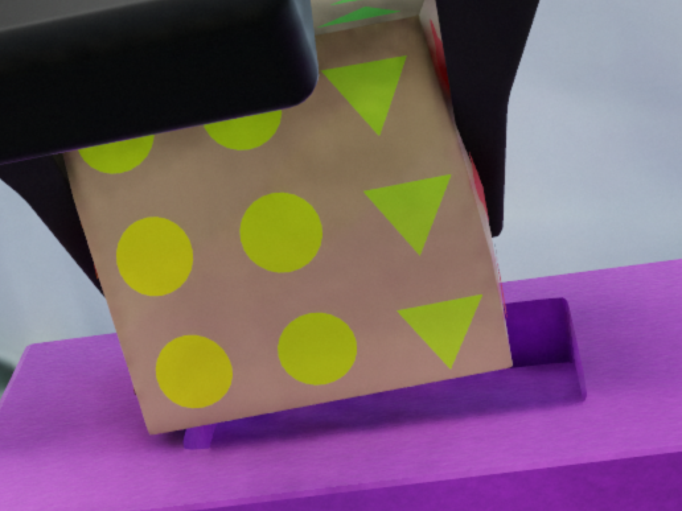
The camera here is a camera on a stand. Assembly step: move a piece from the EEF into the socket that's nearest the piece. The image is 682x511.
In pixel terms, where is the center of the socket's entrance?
(384, 369)

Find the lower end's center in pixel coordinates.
(330, 351)

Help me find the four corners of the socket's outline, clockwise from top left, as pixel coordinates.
(208, 341), (566, 294), (590, 402), (180, 453)

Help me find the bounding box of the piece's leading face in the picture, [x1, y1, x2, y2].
[146, 273, 513, 437]

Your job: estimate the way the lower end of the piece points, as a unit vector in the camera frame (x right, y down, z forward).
[0.22, 0.94, 0.27]

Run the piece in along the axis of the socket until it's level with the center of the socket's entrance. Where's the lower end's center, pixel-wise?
(334, 375)

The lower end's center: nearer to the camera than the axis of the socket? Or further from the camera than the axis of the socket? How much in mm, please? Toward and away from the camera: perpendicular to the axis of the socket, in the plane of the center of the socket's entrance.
Further, 0.8 mm

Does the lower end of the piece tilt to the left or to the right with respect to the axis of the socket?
Right

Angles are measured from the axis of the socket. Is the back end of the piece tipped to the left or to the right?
left

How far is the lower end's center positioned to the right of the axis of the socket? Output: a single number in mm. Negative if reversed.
-8.2

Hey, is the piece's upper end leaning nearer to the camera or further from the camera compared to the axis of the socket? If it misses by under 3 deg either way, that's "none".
none

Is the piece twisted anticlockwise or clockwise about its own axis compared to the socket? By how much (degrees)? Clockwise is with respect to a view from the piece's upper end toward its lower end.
Anticlockwise, 0.5 deg

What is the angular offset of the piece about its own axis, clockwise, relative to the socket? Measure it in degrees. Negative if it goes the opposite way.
-0.5
